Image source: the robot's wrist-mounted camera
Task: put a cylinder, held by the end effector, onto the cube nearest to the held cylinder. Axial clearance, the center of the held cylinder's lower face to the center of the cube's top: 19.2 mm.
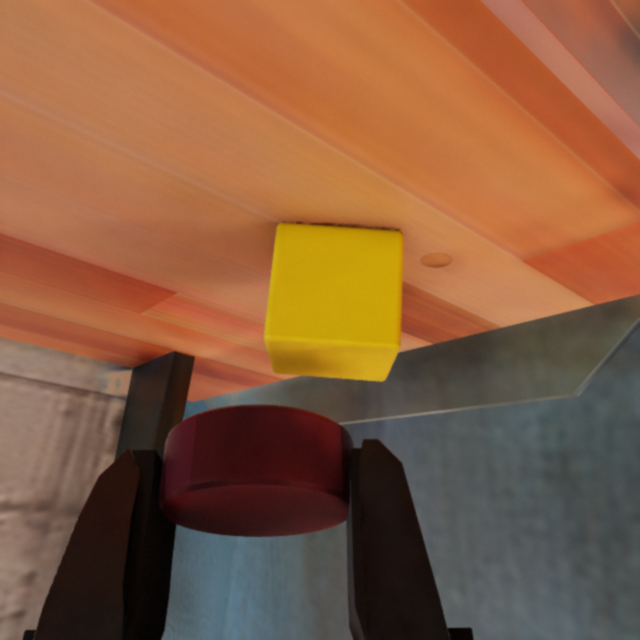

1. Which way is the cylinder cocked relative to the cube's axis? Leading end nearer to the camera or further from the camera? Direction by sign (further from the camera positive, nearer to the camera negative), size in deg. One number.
14
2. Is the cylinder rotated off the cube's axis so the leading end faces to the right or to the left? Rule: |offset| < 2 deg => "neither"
left
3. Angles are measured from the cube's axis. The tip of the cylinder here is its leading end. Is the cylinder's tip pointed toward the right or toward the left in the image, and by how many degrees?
Toward the left, 5°
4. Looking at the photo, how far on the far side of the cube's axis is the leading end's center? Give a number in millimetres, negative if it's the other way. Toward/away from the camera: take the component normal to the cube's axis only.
2.4
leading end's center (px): (261, 441)
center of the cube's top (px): (330, 363)
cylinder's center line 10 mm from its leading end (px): (259, 484)
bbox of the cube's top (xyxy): [263, 339, 401, 382]
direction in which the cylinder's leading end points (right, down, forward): [-0.02, -0.83, 0.56]
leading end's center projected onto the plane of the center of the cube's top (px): (270, 360)
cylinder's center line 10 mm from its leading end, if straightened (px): (256, 486)
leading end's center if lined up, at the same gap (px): (324, 445)
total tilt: 14 deg
